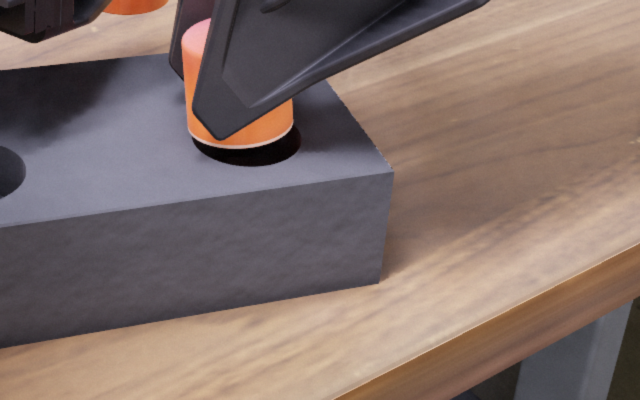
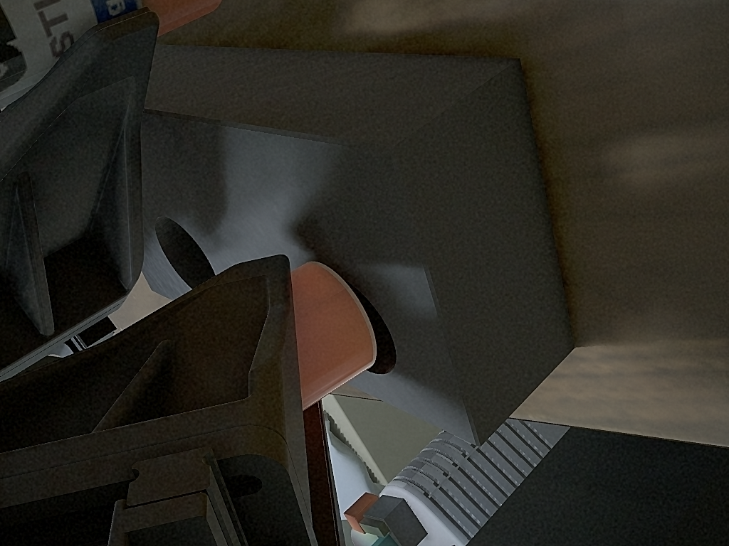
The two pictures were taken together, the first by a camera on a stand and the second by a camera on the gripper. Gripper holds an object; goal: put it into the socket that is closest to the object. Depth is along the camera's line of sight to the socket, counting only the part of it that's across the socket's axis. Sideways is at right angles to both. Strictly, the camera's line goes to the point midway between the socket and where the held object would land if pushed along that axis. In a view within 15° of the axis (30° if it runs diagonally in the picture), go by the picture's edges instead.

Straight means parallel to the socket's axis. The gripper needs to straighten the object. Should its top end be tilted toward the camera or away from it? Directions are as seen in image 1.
toward

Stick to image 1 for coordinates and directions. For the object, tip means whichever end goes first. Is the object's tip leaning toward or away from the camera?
It's leaning toward the camera.

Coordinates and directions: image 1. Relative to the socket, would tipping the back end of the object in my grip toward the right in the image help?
Yes

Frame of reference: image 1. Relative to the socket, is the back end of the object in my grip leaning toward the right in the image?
No

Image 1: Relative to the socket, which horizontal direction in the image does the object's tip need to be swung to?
Left

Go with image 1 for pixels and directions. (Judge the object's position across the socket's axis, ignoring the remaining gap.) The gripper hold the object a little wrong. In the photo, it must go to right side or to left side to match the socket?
Right side

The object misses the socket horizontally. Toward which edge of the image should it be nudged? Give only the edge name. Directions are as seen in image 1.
right

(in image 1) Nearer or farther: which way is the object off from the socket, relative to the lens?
Farther
